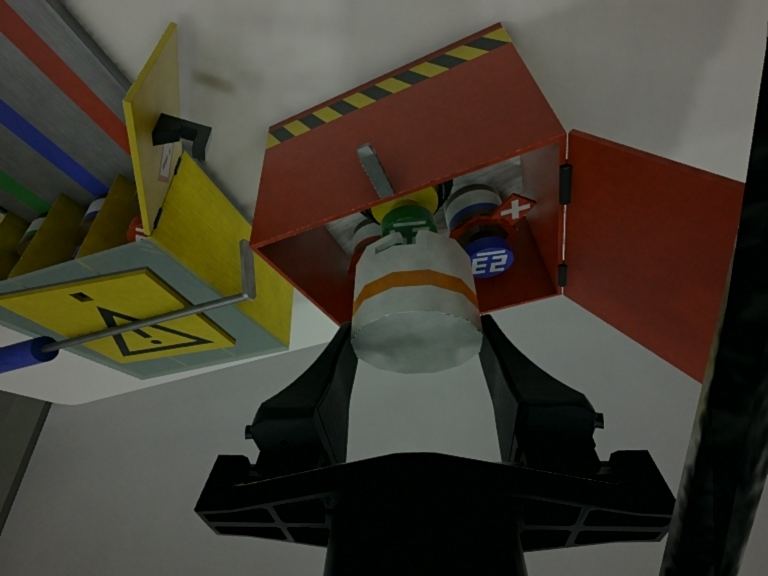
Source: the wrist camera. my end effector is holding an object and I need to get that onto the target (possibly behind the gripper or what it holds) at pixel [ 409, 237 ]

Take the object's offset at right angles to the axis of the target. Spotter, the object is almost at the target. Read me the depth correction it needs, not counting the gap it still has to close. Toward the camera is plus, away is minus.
+5 mm
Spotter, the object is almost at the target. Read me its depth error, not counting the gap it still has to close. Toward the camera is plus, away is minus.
-5 mm
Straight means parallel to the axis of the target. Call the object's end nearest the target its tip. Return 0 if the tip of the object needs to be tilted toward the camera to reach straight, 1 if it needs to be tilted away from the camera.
0
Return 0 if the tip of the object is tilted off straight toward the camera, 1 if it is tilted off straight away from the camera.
1
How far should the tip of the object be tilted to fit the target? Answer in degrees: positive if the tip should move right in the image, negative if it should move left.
-4.4°
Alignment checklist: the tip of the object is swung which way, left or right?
right
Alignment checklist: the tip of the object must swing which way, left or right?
left
